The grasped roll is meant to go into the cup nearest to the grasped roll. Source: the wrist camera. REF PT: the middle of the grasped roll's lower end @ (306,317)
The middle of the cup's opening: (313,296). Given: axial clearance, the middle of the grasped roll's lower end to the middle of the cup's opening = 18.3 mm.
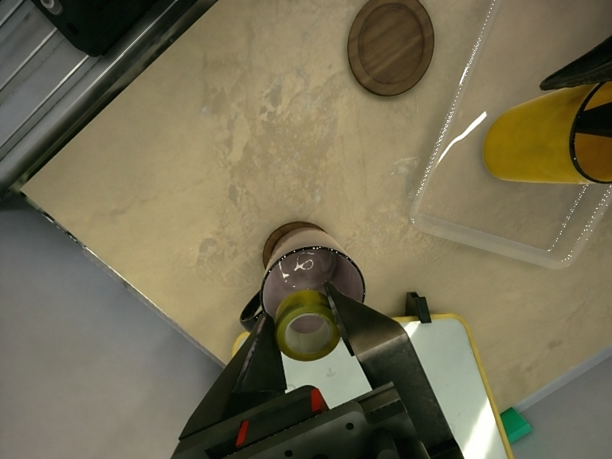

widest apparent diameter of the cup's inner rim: 100 px
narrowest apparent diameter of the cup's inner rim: 88 px
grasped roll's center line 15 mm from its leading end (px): (308,331)
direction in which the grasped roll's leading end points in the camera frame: [-0.07, -0.24, 0.97]
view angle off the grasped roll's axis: 37°
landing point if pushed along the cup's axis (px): (304,303)

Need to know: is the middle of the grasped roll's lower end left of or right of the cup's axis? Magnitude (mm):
left, 8.7 mm

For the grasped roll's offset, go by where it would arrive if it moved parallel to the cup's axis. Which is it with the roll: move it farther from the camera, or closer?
Move it closer to the camera, 5.6 mm.

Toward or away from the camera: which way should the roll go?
Toward the camera

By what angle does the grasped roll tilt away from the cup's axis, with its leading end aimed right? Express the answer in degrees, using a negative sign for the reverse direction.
0
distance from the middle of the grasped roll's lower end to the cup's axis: 10.3 mm
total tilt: 0°
